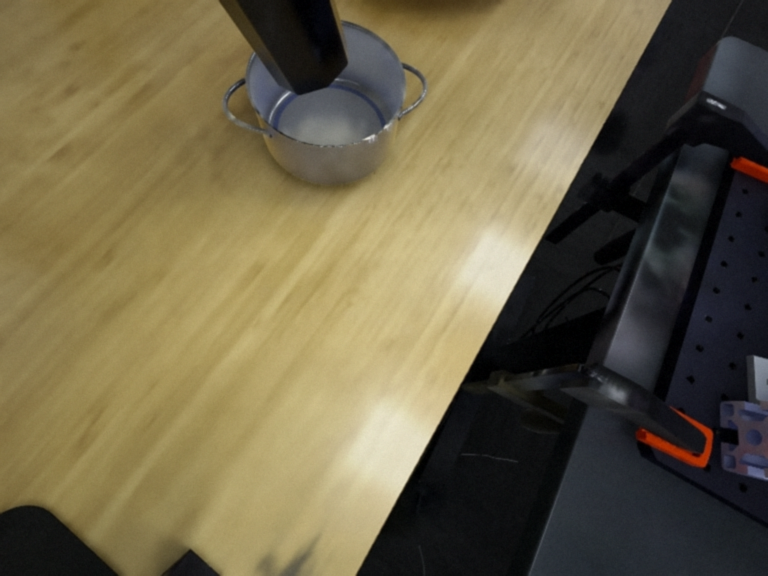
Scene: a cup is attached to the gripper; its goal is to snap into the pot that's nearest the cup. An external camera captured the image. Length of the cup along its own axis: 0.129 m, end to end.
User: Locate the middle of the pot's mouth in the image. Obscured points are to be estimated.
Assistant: [327, 78]
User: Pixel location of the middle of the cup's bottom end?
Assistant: [312, 64]
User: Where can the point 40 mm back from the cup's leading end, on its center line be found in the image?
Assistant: [285, 6]
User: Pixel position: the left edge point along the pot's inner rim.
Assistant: [247, 79]
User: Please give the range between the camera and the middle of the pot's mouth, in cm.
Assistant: 31.7 cm
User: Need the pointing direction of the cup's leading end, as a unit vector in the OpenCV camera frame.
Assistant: [0.24, 0.32, 0.92]
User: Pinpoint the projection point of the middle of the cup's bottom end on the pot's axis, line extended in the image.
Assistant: [326, 64]
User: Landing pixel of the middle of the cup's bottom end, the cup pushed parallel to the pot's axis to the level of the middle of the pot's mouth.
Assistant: [314, 79]
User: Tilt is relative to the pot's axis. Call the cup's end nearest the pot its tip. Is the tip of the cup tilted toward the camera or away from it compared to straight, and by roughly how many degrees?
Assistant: Toward the camera, 5°
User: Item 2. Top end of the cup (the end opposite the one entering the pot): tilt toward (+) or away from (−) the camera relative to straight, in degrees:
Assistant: -5°
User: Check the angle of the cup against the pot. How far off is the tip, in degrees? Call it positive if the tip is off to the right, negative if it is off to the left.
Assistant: +19°
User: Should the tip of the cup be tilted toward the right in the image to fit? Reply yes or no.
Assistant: no
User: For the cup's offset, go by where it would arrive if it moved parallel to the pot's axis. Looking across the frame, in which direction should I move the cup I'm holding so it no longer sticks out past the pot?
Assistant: To the right.
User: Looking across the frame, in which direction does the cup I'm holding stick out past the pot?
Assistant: To the left.
